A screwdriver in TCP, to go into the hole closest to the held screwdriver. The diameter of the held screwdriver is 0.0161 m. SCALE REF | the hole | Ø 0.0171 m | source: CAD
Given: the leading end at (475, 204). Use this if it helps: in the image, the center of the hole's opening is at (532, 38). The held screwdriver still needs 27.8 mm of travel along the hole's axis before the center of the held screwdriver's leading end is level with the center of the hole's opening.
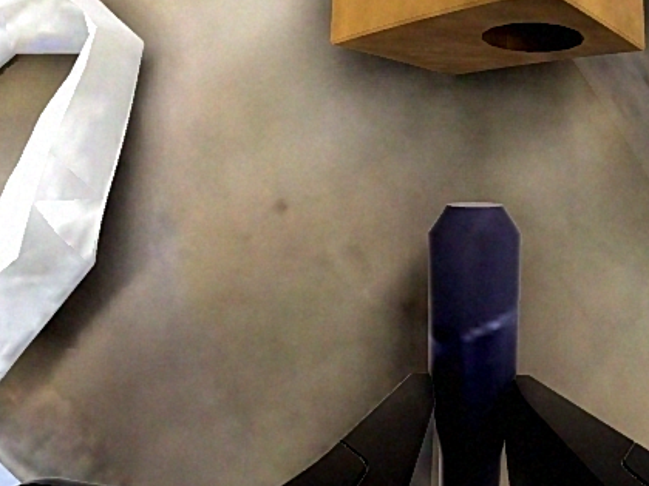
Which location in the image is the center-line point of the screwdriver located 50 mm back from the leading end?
(469, 468)
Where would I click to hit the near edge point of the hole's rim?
(535, 22)
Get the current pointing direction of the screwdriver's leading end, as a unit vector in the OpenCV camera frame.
[-0.01, -0.98, -0.21]
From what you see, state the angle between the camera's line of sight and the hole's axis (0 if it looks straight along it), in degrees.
73.2 degrees
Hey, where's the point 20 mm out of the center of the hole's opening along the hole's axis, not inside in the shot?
(531, 157)
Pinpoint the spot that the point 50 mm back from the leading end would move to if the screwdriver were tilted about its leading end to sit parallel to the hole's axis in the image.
(462, 481)
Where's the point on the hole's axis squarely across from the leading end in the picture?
(530, 206)
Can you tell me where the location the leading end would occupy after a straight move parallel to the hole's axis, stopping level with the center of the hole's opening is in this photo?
(478, 44)
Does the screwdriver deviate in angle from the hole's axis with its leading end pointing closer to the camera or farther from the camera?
Closer
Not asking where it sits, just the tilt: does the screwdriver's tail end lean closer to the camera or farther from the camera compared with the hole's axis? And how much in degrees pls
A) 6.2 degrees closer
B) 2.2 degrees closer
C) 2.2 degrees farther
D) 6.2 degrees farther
D
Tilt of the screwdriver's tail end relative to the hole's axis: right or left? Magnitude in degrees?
Right, 1.0 degrees
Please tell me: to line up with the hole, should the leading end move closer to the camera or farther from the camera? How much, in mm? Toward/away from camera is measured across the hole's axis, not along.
Closer, 5 mm
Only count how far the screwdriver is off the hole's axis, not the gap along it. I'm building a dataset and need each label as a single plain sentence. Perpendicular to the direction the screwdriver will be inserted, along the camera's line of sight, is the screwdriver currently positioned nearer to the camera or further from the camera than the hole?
It is positioned further from the camera.
